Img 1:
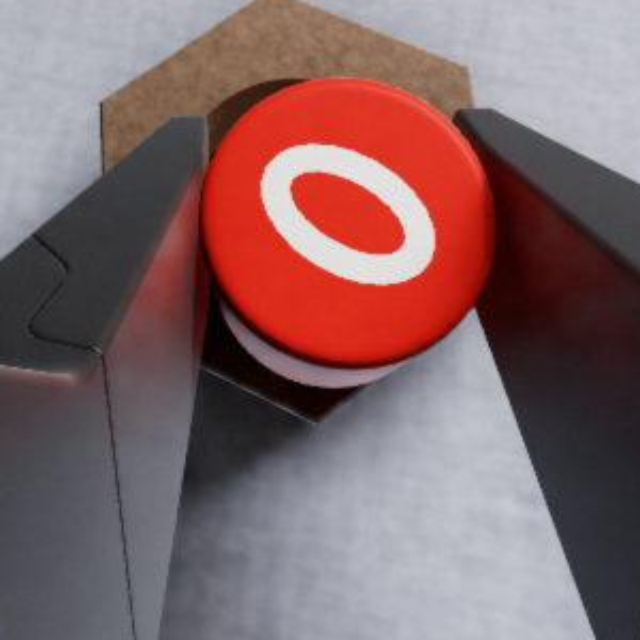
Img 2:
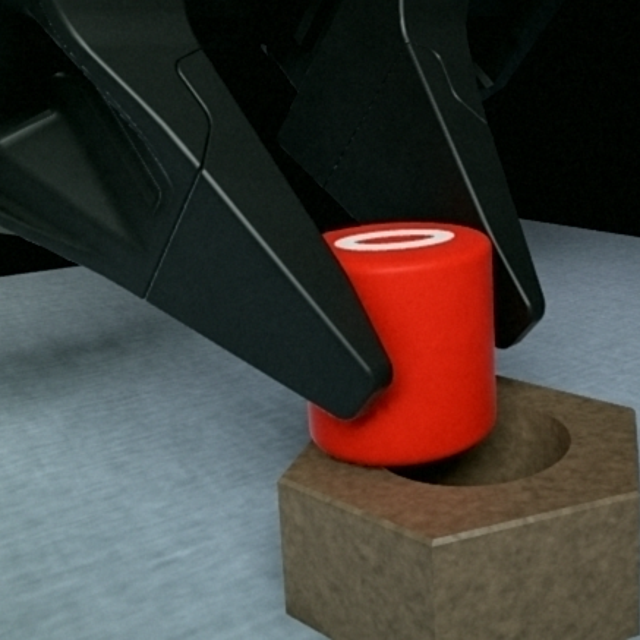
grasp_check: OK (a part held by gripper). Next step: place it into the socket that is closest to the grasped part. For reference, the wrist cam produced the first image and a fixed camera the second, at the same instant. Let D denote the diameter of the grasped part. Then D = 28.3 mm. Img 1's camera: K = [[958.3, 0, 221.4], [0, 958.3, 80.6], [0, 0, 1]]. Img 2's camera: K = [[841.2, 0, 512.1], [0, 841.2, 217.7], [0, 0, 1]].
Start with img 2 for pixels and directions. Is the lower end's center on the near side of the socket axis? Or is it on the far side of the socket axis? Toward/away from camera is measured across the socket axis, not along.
far side
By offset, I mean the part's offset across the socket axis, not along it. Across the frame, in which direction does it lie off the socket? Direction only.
left
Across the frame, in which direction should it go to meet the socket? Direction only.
right
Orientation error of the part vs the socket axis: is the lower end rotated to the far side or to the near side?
far side
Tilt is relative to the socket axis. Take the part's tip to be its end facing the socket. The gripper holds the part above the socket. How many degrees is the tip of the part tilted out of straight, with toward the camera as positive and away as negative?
-1.9°
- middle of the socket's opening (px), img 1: (292, 187)
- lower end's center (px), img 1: (328, 267)
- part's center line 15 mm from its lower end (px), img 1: (336, 242)
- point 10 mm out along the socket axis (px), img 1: (292, 167)
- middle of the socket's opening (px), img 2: (471, 439)
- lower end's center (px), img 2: (404, 425)
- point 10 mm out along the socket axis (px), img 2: (470, 375)
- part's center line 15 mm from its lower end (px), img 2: (399, 332)
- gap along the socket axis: 0.9 mm
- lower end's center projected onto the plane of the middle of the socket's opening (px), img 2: (405, 430)
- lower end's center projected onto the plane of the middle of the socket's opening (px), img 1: (328, 268)
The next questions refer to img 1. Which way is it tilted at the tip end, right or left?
left
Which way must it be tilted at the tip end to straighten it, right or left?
right
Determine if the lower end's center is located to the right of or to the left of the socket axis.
right
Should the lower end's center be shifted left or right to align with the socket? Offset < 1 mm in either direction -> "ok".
left
